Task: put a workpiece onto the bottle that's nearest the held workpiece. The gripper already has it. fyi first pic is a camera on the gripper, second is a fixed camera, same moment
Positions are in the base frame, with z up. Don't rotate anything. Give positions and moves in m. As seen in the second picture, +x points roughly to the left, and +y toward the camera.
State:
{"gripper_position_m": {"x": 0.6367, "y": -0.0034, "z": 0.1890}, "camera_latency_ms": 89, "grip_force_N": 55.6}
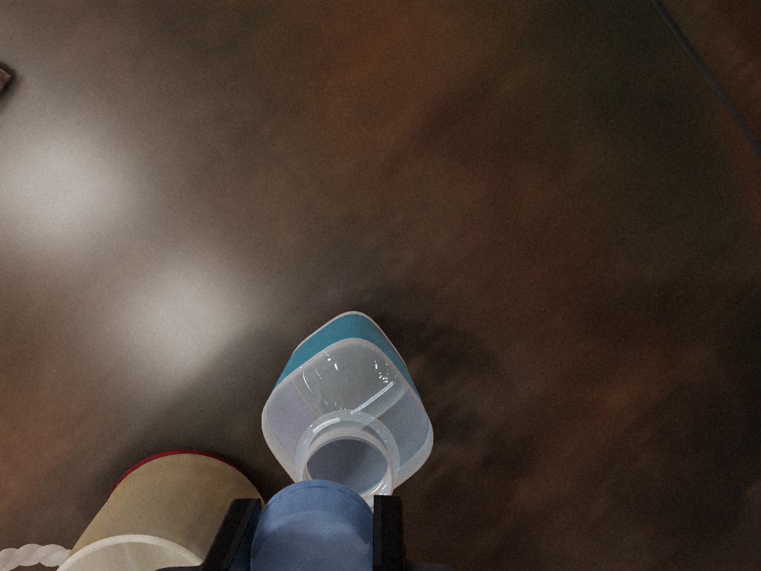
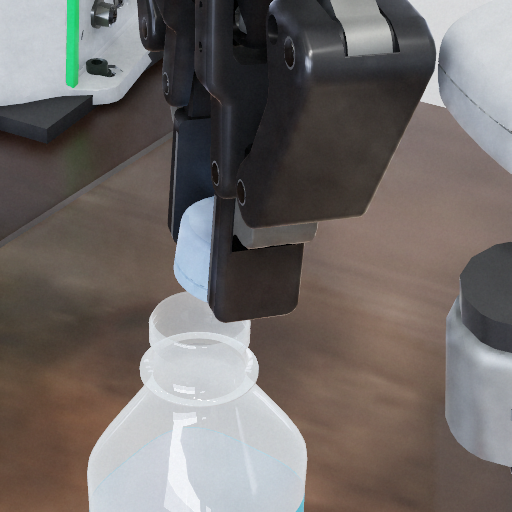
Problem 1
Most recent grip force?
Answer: 55.6 N
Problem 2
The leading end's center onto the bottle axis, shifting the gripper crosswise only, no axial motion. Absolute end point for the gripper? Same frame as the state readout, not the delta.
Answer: {"x": 0.6454, "y": -0.0082, "z": 0.1890}
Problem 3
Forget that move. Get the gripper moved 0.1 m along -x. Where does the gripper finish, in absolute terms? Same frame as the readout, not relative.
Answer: {"x": 0.5367, "y": -0.0034, "z": 0.1890}
